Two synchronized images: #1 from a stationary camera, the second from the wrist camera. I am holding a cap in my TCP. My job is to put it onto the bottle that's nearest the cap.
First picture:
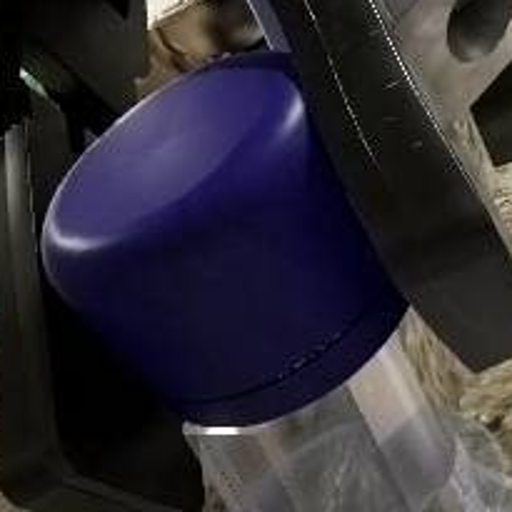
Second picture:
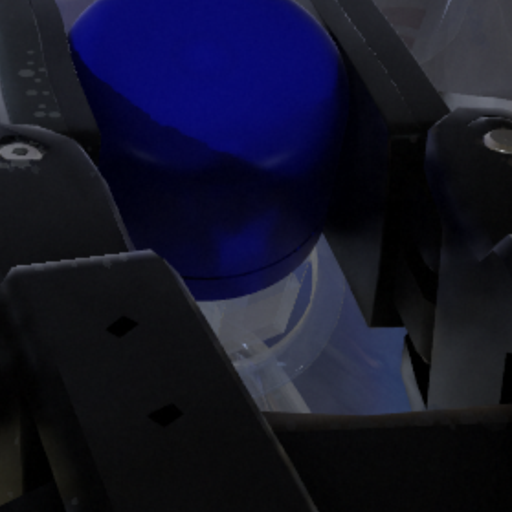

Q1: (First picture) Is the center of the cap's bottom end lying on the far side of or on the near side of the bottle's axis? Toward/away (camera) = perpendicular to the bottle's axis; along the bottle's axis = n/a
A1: Near side
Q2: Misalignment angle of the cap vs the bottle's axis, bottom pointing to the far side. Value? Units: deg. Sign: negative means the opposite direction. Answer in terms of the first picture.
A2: 15
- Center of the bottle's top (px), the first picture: (277, 363)
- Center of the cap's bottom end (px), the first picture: (281, 305)
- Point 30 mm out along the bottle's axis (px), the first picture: (130, 90)
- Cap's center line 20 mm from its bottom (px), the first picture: (164, 149)
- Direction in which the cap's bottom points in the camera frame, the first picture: [0.53, 0.65, 0.54]
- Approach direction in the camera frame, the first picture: [0.46, 0.83, 0.32]
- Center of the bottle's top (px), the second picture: (216, 208)
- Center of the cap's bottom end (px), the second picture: (189, 186)
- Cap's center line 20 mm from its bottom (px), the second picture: (203, 59)
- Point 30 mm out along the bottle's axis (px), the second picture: (237, 92)
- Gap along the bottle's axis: 5.7 mm
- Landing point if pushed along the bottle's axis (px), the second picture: (186, 206)
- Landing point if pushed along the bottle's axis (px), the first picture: (307, 354)
